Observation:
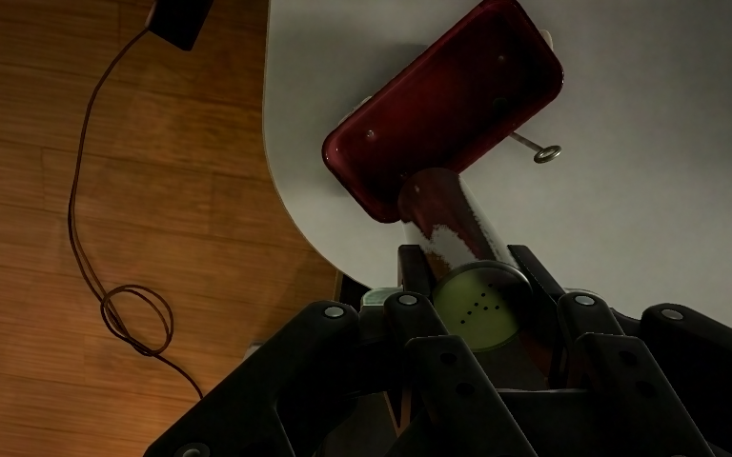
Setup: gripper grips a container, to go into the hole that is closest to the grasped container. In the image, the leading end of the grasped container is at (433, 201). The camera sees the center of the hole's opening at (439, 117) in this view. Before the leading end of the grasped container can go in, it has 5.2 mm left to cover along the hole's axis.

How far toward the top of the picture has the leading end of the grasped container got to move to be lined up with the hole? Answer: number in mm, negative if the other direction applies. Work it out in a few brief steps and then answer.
Leading end at (433, 201), hole at (439, 117)
Gap along the axis ≈ 5.2 mm
Pushed straight in, it lands at (432, 198)
Its miss has a component of 80.9 px toward the bottom of the picture
Scale that way ≈ 2.32 px/mm
Offset = 80.9 / 2.32 = 34.9 mm
=> 34.9
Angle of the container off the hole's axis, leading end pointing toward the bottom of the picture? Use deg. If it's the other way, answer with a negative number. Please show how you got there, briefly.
Leading end at (433, 201)
50 mm back along its center line: (457, 256)
If it were straight, that would be at (449, 241)
The difference has a component of 16.3 px toward the bottom of the picture
At about 2.78 px/mm, that's 16.3 / 2.78 = 5.9 mm
Its back end leans asin(5.9 / 50) = 7° that way, so its leading end points toward the top of the picture
=> -7
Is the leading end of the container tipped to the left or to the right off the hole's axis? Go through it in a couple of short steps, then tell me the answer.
Leading end at (433, 201)
50 mm back along its center line: (457, 256)
If it were straight, that would be at (449, 241)
The difference has a component of 9.7 px to the right
At about 2.98 px/mm, that's 9.7 / 2.98 = 3.3 mm
Its back end leans asin(3.3 / 50) = 4° that way, so its leading end points to the left
=> left
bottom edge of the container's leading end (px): (431, 234)
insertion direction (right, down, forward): [0.02, -0.32, 0.95]
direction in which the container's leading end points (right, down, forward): [-0.04, -0.42, 0.90]
